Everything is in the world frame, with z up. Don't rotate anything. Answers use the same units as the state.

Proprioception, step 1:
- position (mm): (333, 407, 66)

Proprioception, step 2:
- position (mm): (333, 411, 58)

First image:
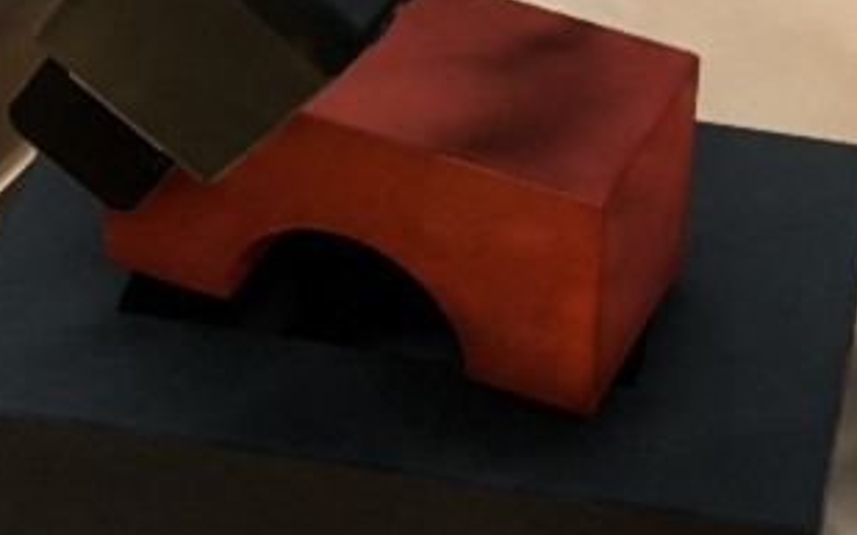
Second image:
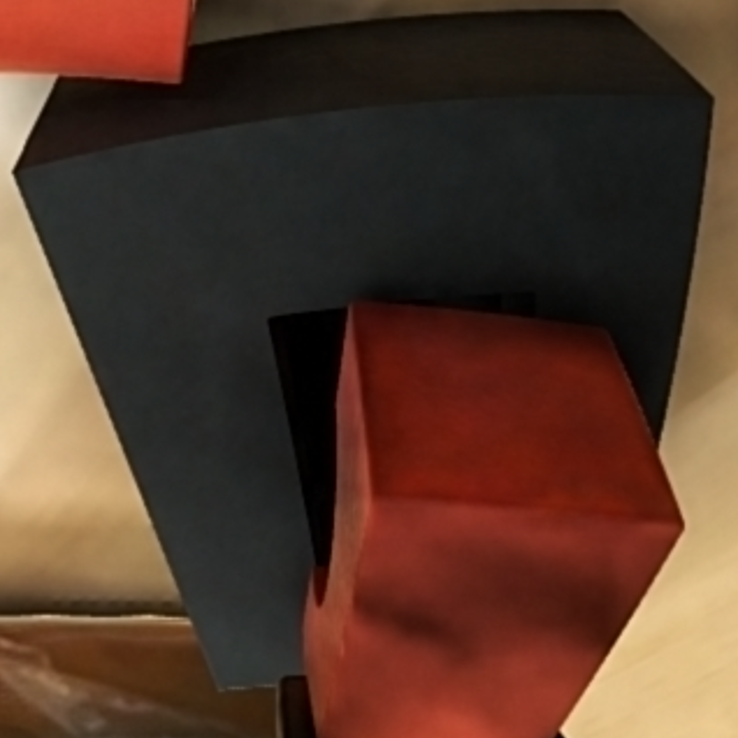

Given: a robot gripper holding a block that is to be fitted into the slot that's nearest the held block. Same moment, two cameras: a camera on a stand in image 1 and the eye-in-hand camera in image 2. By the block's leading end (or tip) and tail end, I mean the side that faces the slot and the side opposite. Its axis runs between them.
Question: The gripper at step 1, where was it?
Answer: (333, 407, 66)
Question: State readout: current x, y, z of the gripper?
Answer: (333, 411, 58)
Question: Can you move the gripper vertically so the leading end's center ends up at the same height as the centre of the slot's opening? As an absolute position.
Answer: (333, 411, 55)
